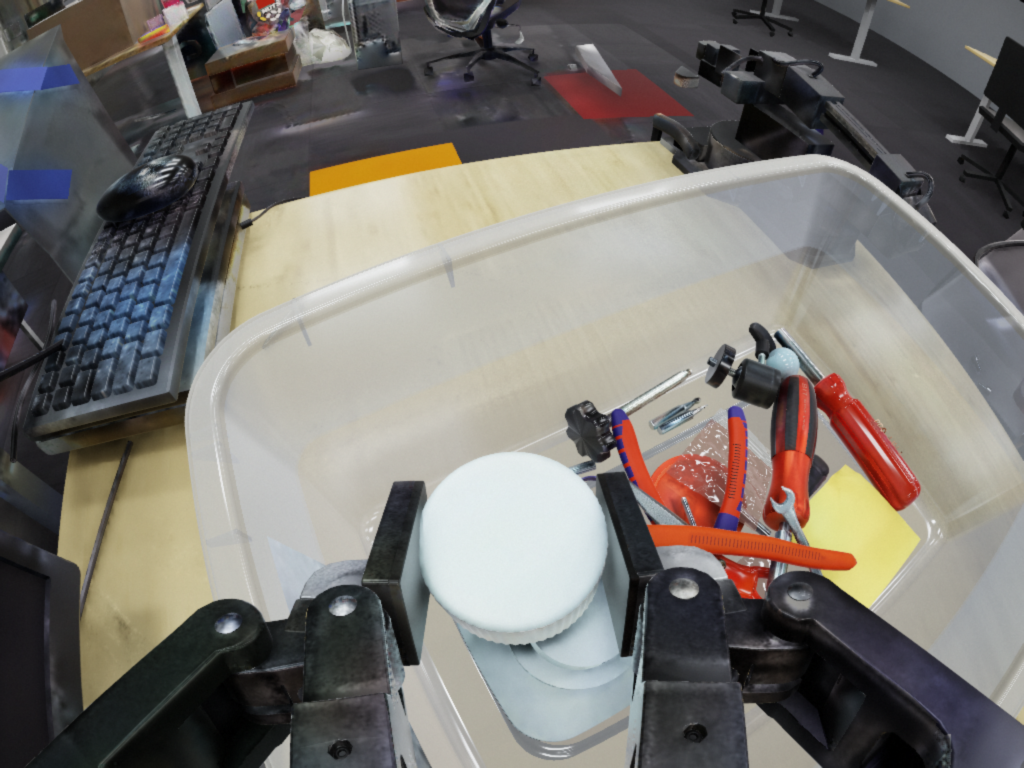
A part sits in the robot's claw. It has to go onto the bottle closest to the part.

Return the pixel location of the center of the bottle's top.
(582, 611)
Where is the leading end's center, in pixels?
(516, 561)
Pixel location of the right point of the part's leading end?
(601, 558)
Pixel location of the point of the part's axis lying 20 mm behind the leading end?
(510, 536)
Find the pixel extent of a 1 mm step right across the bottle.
4.0
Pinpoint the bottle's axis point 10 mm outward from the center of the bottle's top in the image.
(588, 603)
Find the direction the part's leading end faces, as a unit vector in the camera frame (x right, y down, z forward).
[0.06, 0.57, 0.82]
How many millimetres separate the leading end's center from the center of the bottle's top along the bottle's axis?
Unclear from nearly end-on: roughly 3 to 17 mm. A look from the side would help.
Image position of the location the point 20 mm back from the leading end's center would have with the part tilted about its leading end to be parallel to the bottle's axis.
(517, 534)
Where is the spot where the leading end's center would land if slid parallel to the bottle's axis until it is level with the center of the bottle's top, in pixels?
(515, 569)
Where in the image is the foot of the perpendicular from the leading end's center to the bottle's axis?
(586, 605)
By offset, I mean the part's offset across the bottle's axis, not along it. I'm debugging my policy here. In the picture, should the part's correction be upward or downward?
Downward
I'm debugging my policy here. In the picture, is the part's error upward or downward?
Upward
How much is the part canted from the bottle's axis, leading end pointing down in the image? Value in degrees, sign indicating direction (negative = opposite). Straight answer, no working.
-1
